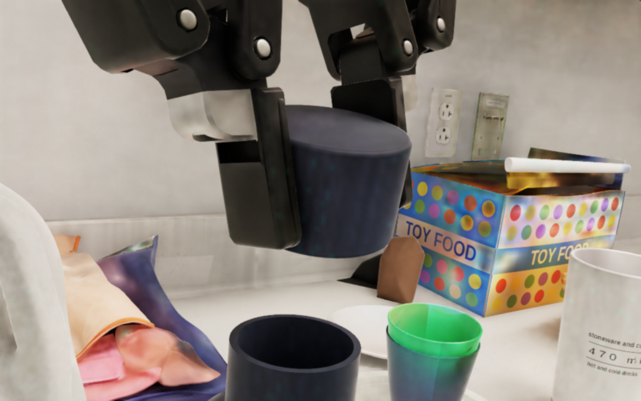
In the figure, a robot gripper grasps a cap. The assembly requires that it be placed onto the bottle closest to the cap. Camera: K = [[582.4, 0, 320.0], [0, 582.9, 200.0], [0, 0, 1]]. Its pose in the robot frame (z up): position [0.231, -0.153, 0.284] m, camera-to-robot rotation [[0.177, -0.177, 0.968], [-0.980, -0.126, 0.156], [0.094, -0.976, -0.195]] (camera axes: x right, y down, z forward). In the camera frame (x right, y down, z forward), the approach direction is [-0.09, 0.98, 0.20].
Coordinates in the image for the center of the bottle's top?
x=295, y=340
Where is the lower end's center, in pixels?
x=317, y=222
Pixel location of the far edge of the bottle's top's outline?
x=298, y=314
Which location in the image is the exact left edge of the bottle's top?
x=229, y=334
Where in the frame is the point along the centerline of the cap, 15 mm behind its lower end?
x=325, y=172
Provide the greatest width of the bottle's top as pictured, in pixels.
132
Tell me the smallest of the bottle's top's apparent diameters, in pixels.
58
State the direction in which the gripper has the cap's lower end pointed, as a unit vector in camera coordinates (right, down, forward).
[-0.15, 0.91, 0.38]
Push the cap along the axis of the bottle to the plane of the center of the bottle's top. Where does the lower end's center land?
x=306, y=329
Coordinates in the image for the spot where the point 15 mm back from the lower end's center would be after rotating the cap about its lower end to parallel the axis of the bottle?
x=322, y=169
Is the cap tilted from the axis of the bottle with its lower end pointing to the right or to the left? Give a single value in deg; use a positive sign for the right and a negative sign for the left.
-3
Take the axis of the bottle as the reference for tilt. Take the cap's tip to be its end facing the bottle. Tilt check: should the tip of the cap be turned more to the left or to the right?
right
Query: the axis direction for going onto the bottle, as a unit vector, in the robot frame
[0.00, 0.00, -1.00]
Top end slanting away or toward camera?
toward
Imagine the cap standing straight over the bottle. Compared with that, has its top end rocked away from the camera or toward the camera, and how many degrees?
Toward the camera, 11 degrees.
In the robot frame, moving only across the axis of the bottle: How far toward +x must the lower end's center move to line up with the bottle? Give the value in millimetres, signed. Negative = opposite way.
-8.0
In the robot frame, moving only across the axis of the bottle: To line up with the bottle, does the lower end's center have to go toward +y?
yes
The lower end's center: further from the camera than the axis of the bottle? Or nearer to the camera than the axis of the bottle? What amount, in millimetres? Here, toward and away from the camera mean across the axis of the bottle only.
7.6 mm further
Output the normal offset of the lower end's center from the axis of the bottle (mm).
8.1
